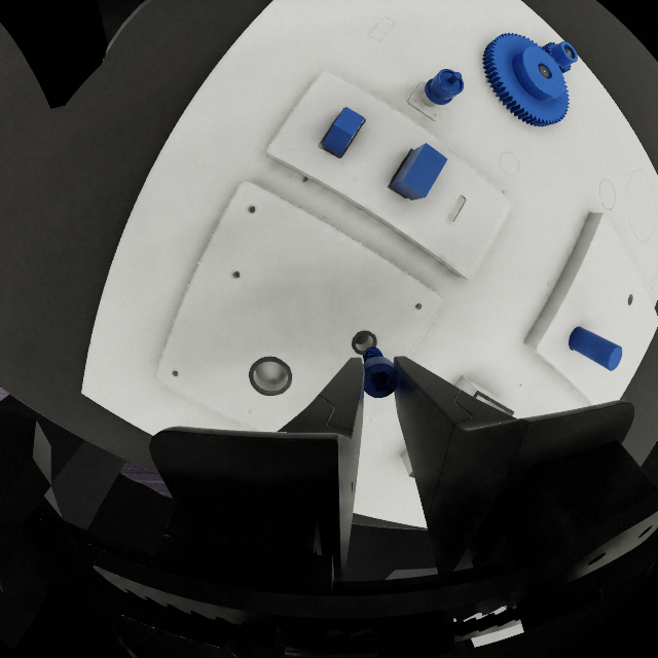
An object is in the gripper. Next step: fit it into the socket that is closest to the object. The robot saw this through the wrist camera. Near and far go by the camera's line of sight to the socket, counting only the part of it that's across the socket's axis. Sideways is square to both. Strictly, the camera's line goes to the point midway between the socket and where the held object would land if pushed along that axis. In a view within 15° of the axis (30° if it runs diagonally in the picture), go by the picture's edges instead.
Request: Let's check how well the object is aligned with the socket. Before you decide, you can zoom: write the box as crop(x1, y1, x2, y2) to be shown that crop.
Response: crop(320, 290, 430, 400)
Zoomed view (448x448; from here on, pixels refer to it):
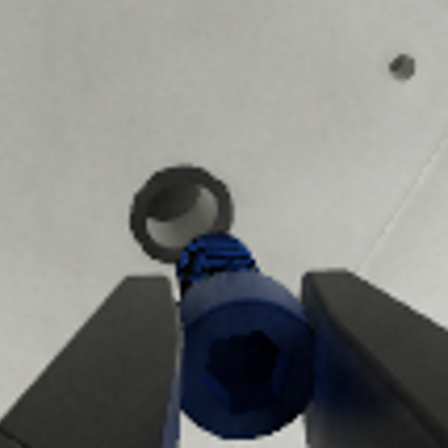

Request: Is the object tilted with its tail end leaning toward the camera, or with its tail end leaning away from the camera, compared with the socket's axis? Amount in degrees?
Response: toward, 8.8°

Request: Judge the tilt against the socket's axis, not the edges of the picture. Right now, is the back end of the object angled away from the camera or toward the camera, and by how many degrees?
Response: Toward the camera, 8.8 degrees

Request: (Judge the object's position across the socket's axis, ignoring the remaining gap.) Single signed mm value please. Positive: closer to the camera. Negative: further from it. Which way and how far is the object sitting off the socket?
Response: 2.5

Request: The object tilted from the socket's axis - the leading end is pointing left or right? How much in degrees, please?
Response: right, 4.0°

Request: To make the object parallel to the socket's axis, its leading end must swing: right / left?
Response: left
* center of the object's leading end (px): (214, 267)
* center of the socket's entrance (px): (182, 216)
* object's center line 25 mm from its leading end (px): (241, 355)
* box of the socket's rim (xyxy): [145, 181, 217, 250]
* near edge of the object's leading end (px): (195, 234)
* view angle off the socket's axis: 23.9°
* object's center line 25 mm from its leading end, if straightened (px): (278, 380)
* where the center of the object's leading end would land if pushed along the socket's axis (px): (174, 198)
